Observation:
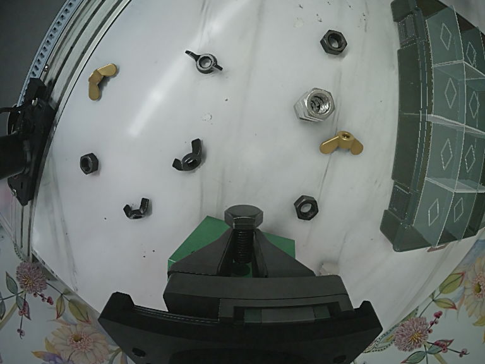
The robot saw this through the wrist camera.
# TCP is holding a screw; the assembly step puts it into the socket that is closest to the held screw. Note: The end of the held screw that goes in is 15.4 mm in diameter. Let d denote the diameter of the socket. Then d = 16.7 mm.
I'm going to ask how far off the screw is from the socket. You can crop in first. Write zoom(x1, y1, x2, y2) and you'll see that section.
zoom(180, 180, 290, 290)
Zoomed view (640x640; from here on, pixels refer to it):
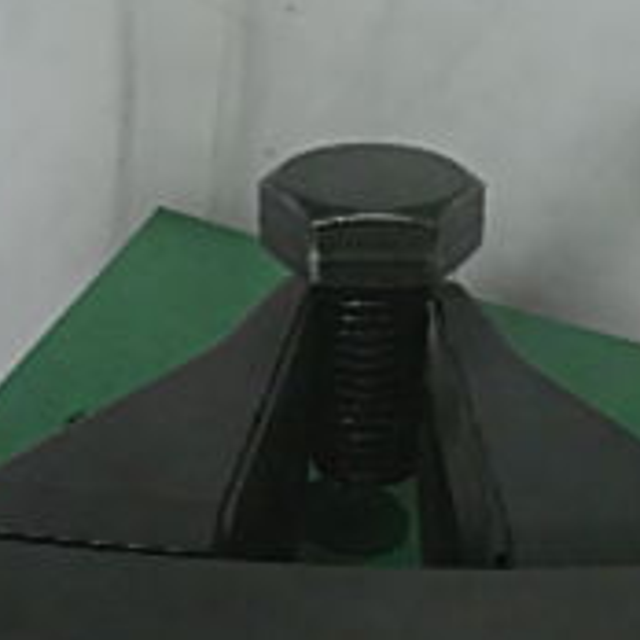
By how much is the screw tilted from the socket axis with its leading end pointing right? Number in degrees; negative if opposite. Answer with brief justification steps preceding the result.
Leading end at (369, 460)
30 mm back along its center line: (373, 250)
If it were straight, that would be at (423, 262)
The difference has a component of 51.5 px left
At about 8.52 px/mm, that's 51.5 / 8.52 = 6.0 mm
Its back end leans asin(6.0 / 30) = 12° that way, so its leading end points right
Answer: +12
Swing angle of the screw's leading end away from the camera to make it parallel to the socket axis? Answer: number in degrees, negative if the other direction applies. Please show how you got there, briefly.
If it were straight, the screw would be seen about 53° from end-on
It's seen about 56° from end-on
Its back end leans 56 - 53 = 3° farther from the camera, so its leading end points closer to the camera
Answer: +3
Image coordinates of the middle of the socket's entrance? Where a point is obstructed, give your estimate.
(350, 516)
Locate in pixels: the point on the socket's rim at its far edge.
(360, 480)
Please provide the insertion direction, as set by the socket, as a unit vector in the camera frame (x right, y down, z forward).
[-0.21, 0.94, 0.29]
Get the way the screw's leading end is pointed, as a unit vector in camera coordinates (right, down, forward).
[-0.01, 0.97, 0.23]
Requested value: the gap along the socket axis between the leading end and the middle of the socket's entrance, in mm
11.7
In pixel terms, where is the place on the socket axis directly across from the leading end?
(368, 450)
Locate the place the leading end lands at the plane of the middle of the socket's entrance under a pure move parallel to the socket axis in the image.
(350, 527)
